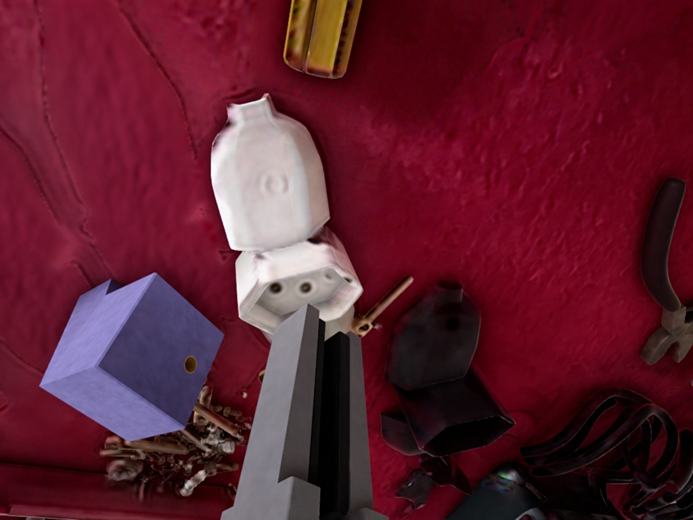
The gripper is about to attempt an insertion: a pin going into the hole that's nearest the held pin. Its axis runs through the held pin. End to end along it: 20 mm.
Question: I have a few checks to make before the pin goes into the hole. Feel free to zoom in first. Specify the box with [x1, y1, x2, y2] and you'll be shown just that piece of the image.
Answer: [150, 330, 280, 460]
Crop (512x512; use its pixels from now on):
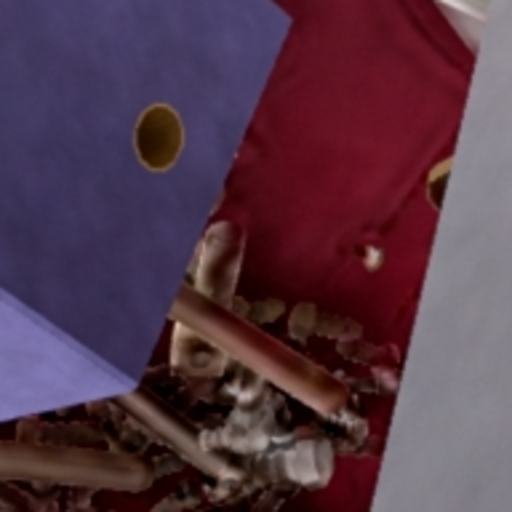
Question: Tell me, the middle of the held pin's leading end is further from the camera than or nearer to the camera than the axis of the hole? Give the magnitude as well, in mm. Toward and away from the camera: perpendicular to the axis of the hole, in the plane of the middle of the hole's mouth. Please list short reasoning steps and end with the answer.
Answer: Leading end at x=437, y=193, hole at x=159, y=137
Gap along the axis ≈ 19.1 mm
Pushed straight in, it lands at x=248, y=244
Its miss has a component of 62.8 px further from the camera
Scale that way ≈ 10.21 px/mm
Offset = 62.8 / 10.21 = 6.2 mm
=> Further, 6.2 mm
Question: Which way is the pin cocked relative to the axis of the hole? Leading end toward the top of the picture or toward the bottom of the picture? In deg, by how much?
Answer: Down, 11°
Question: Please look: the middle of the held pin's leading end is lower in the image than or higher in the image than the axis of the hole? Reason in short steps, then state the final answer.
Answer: Leading end at x=437, y=193, hole at x=159, y=137
Gap along the axis ≈ 19.1 mm
Pushed straight in, it lands at x=248, y=244
Its miss has a component of 128.0 px toward the bottom of the picture
Scale that way ≈ 13.39 px/mm
Offset = 128.0 / 13.39 = 9.6 mm
=> Lower
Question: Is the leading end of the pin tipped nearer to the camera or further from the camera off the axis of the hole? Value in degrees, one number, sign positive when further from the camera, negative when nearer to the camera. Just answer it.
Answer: 3
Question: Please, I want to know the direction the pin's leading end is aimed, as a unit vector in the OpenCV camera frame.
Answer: [-0.75, 0.49, 0.43]
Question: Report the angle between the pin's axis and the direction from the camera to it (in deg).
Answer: 48°
